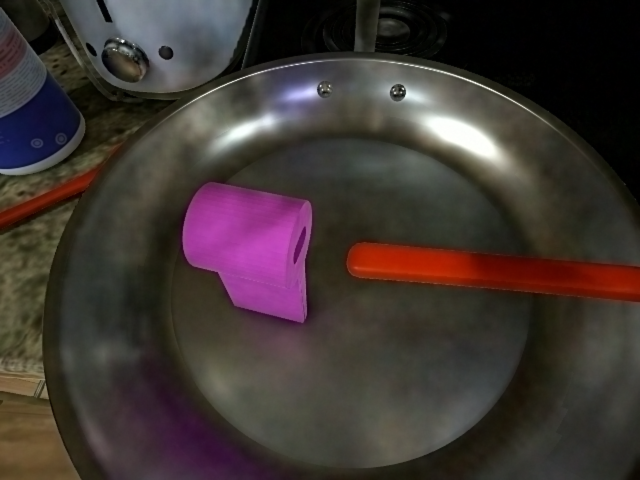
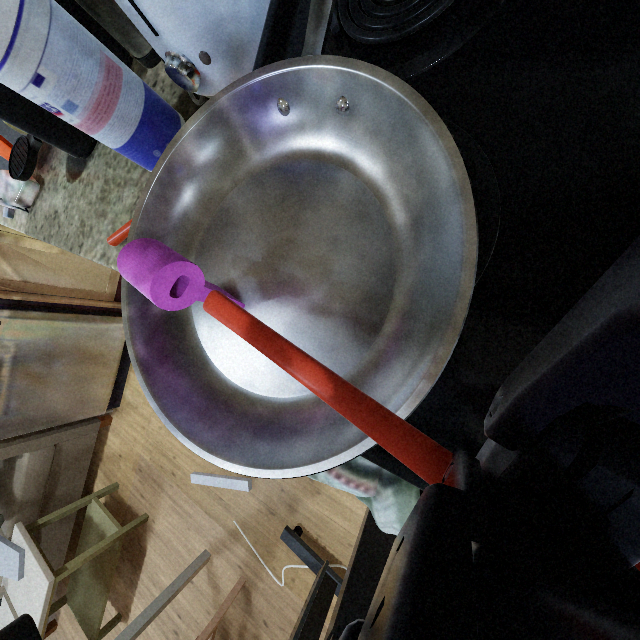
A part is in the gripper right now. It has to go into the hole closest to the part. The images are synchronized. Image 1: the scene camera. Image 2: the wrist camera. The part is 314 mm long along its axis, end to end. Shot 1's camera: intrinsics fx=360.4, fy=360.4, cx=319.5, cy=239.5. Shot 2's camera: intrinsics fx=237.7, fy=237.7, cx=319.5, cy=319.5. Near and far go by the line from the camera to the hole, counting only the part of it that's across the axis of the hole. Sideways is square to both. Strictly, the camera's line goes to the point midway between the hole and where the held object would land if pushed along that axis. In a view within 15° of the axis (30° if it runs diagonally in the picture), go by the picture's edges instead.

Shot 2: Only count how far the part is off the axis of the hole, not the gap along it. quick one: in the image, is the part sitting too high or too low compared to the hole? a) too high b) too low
a

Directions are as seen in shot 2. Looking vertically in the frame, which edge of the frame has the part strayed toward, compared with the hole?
The top edge

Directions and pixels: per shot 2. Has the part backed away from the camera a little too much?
Yes

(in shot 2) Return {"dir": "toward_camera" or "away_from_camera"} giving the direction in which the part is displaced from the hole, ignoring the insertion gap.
{"dir": "away_from_camera"}

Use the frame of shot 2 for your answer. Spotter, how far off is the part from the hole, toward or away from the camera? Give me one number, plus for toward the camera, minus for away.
-6.2 mm

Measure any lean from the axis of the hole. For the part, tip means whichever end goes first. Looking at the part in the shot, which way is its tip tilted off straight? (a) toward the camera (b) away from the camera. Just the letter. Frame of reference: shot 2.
b

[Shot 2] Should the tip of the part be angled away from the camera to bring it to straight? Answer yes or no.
no
